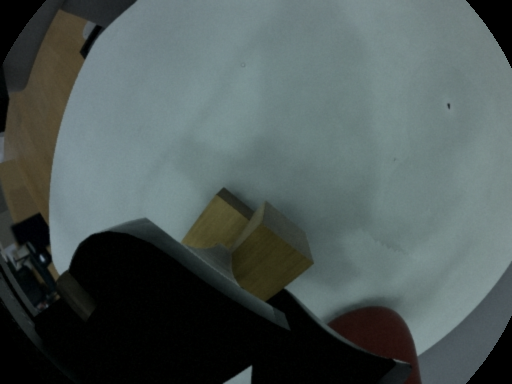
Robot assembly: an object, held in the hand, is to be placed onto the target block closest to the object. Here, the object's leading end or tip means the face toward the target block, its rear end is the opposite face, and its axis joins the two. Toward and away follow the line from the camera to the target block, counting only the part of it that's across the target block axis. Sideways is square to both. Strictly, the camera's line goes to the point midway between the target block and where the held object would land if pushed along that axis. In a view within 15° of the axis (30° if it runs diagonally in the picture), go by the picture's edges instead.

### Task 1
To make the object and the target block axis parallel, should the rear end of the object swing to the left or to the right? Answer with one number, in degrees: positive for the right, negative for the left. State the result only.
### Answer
-1
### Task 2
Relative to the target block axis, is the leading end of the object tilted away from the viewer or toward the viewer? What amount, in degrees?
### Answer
1 degree away
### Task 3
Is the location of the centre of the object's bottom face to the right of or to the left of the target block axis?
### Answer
Right
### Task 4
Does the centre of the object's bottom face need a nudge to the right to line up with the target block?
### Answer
No
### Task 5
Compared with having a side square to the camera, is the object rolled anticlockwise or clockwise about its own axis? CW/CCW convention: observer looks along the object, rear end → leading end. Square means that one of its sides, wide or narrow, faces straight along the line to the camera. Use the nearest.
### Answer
Clockwise
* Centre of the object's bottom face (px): [252, 252]
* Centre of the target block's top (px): [208, 243]
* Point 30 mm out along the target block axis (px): [188, 275]
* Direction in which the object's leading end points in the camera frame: [0.10, -0.27, 0.96]
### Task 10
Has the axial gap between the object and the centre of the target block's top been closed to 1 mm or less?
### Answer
Yes
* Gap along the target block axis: 1 mm
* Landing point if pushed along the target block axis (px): [252, 251]
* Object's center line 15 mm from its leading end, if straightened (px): [247, 268]
